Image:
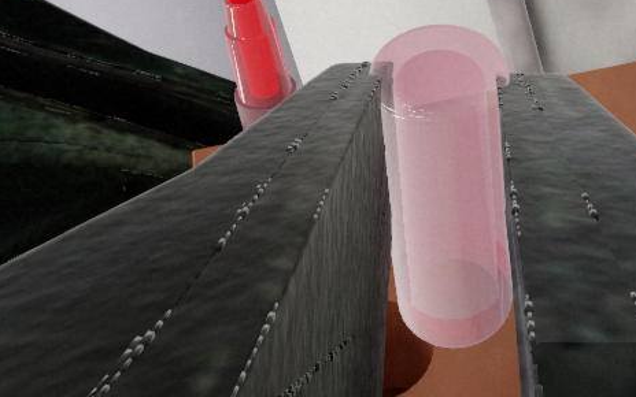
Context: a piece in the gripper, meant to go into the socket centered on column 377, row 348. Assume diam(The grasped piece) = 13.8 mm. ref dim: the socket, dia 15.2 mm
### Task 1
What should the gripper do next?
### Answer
Swing the piece's rear end 4° further from the camera, pivoting on its leading end. Move the piece 11 mm to the left and 5 mm further from the camera. Then push it straight in.
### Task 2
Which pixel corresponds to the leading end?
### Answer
(455, 296)
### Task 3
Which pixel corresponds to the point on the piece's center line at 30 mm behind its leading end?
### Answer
(442, 131)
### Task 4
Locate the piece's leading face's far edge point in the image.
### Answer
(447, 248)
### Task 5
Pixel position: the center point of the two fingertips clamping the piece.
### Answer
(440, 69)
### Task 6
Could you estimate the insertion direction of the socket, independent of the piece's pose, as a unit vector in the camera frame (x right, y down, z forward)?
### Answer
[0.04, 0.76, 0.65]
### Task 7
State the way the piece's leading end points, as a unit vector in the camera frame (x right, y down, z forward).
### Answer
[0.04, 0.71, 0.70]
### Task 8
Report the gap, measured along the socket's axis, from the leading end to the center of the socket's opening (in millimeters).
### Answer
16 mm
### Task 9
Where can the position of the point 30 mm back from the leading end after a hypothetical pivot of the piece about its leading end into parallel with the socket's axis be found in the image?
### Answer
(442, 116)
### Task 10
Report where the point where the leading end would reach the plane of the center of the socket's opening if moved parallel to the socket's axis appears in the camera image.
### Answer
(460, 368)
